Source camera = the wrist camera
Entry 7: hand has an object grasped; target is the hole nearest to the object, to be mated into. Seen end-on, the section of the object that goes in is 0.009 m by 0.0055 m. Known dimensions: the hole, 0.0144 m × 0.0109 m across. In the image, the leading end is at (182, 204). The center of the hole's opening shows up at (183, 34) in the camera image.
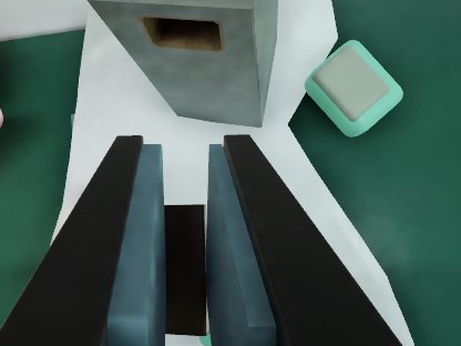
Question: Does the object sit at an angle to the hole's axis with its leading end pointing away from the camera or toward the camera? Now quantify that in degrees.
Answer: toward, 1°
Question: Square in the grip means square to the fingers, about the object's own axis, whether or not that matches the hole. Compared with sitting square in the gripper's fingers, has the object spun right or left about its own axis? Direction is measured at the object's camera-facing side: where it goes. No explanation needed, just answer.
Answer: left
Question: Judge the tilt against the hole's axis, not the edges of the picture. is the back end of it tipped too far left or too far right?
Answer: right
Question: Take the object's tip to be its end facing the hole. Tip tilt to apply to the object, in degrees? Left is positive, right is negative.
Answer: -11°
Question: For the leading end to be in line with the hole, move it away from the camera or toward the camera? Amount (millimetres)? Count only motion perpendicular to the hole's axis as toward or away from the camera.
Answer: toward, 0.6 mm
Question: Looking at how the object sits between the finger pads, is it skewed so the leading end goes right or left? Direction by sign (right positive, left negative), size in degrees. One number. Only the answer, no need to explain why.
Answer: 0
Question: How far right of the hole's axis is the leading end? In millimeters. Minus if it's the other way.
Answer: 5.2
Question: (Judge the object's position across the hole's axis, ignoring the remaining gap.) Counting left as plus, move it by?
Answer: 5.2 mm
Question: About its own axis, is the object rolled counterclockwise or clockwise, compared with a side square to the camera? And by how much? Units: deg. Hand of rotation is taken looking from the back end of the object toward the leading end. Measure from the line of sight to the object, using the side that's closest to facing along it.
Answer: counterclockwise, 13°
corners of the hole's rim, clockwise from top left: (136, 16), (218, 21), (225, 51), (154, 45)
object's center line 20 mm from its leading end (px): (184, 314)
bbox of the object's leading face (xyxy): [155, 204, 208, 205]
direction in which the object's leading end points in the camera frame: [-0.02, -1.00, 0.01]
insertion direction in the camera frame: [0.17, -0.98, 0.04]
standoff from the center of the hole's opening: 30.7 mm
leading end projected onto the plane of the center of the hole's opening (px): (211, 41)
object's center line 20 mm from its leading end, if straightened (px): (163, 313)
